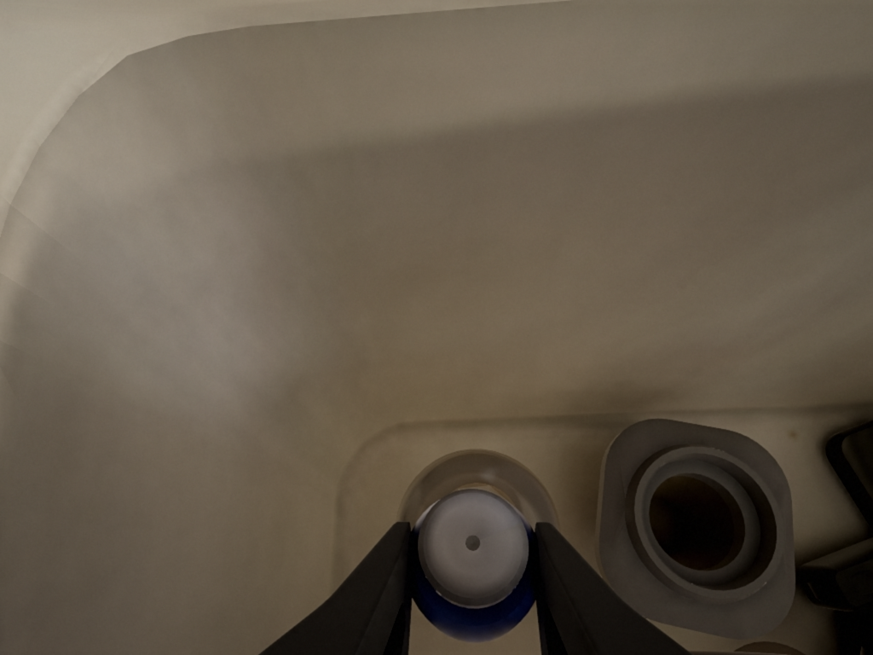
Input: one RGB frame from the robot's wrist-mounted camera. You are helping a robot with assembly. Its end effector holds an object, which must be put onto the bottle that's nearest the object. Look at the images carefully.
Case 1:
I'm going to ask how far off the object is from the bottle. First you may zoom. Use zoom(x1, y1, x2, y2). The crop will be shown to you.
zoom(270, 365, 560, 655)
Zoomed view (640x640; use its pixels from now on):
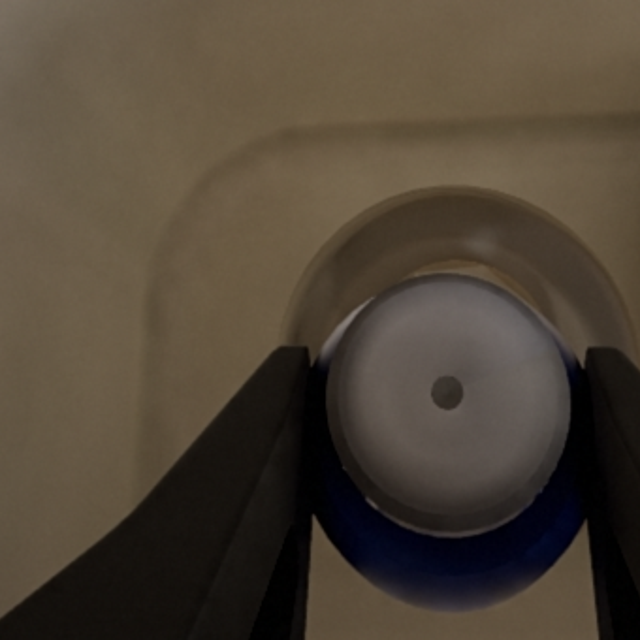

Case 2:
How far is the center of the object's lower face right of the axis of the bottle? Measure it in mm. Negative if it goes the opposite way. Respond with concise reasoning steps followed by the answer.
Leading end at (447, 453), bottle at (460, 355)
Gap along the axis ≈ 23.0 mm
Pushed straight on, it lands at (447, 447)
Its miss has a component of 14.7 px left
Scale that way ≈ 8.67 px/mm
Offset = 14.7 / 8.67 = 1.7 mm
Final answer: -1.7

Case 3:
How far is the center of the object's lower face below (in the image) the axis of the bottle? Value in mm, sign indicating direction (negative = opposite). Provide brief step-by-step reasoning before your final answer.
Leading end at (447, 453), bottle at (460, 355)
Gap along the axis ≈ 23.0 mm
Pushed straight on, it lands at (447, 447)
Its miss has a component of 91.6 px down in the image
Scale that way ≈ 9.35 px/mm
Offset = 91.6 / 9.35 = 9.8 mm
Final answer: 9.8

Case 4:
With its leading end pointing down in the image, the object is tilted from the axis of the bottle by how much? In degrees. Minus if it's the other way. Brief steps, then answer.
Leading end at (447, 453)
30 mm back along its center line: (447, 392)
If it were straight, that would be at (448, 466)
The difference has a component of 73.9 px up in the image
At about 14.78 px/mm, that's 73.9 / 14.78 = 5.0 mm
Its rear end leans asin(5.0 / 30) = 10° that way, so its leading end points down in the image
Final answer: 10
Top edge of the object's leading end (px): (444, 313)
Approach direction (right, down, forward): [0.06, 0.39, 0.92]
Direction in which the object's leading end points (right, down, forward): [0.06, 0.53, 0.84]
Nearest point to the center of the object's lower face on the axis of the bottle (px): (462, 345)
